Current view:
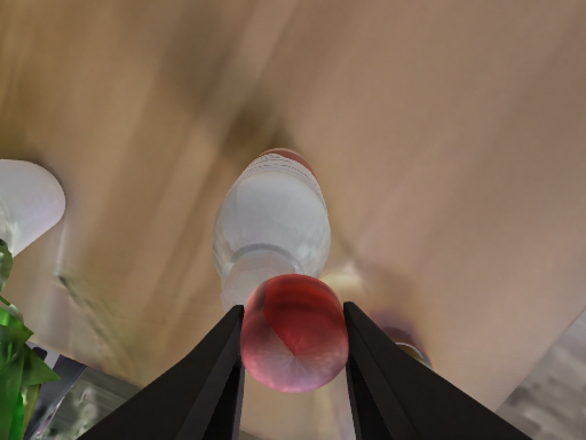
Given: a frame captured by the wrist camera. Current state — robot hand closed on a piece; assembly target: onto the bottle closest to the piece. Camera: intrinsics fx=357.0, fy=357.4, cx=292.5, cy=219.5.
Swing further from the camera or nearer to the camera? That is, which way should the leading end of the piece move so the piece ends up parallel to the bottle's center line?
further
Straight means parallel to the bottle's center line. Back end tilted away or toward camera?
away
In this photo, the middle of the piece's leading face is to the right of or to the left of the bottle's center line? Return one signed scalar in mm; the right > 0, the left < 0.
12
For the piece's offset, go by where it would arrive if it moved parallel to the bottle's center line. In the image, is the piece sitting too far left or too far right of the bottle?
Right
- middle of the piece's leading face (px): [293, 315]
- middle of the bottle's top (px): [259, 303]
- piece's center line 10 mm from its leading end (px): [294, 337]
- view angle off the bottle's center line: 31 degrees
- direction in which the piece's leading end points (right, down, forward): [-0.02, -0.42, 0.91]
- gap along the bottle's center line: 4 mm
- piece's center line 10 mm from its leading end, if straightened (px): [294, 334]
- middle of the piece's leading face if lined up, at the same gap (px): [258, 310]
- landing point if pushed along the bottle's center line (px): [293, 308]
